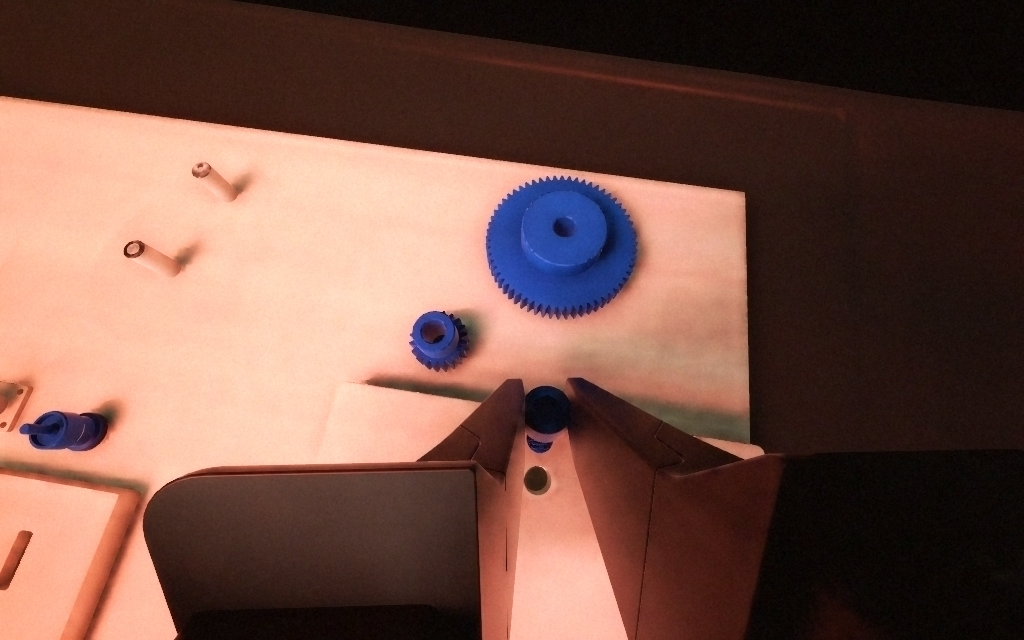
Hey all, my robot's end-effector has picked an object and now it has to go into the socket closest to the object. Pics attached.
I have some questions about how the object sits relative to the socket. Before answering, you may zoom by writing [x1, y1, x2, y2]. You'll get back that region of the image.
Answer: [420, 350, 610, 540]
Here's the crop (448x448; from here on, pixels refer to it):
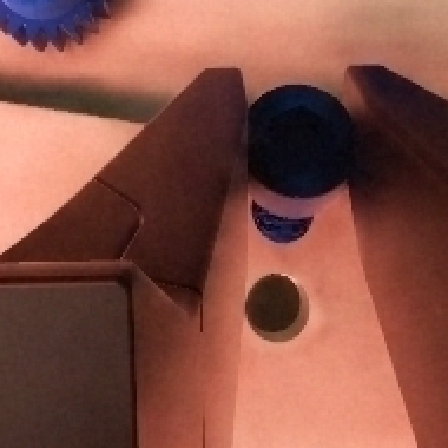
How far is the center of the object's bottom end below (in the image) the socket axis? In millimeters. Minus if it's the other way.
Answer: -12.6
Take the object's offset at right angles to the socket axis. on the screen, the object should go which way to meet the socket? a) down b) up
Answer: a
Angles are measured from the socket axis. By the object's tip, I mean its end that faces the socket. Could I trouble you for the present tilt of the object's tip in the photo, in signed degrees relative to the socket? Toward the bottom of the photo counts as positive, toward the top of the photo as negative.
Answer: +14°
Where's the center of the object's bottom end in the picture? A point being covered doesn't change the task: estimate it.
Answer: (282, 211)
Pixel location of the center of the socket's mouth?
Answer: (277, 307)
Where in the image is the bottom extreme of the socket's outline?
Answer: (278, 341)
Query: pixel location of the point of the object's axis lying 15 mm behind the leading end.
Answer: (290, 176)
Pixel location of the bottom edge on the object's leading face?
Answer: (283, 243)
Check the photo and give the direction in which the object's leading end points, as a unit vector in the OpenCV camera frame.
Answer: [-0.01, 0.52, 0.85]
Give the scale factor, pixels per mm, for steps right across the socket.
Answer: 7.1
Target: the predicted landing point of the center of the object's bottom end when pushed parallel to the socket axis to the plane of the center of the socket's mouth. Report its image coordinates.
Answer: (274, 214)
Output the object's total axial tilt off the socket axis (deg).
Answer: 14
